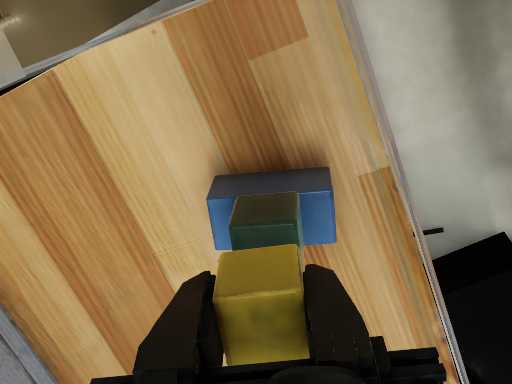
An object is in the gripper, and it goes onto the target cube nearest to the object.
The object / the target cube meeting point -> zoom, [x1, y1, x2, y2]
[110, 144, 350, 384]
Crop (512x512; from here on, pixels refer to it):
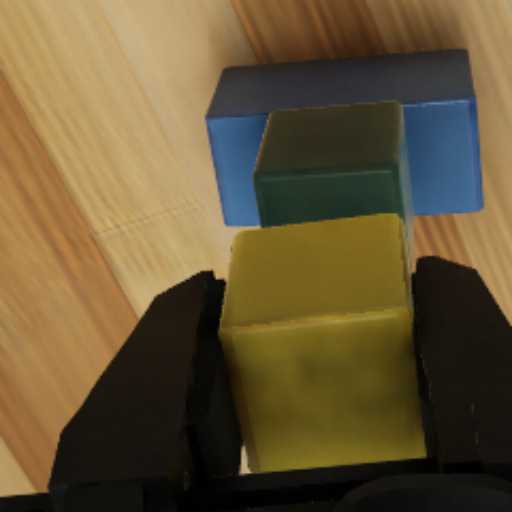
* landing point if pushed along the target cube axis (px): [337, 221]
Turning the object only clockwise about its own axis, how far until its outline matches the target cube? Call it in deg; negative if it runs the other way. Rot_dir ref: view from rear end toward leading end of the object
1
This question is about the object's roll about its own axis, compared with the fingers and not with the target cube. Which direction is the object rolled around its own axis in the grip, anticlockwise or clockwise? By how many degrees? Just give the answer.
1° anticlockwise
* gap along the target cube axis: 23.7 mm
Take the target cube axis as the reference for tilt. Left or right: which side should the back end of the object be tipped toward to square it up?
Left
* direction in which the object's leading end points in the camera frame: [0.02, -0.41, 0.91]
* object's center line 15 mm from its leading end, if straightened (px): [322, 344]
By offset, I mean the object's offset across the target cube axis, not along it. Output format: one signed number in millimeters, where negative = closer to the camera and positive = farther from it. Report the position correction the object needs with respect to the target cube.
3.6
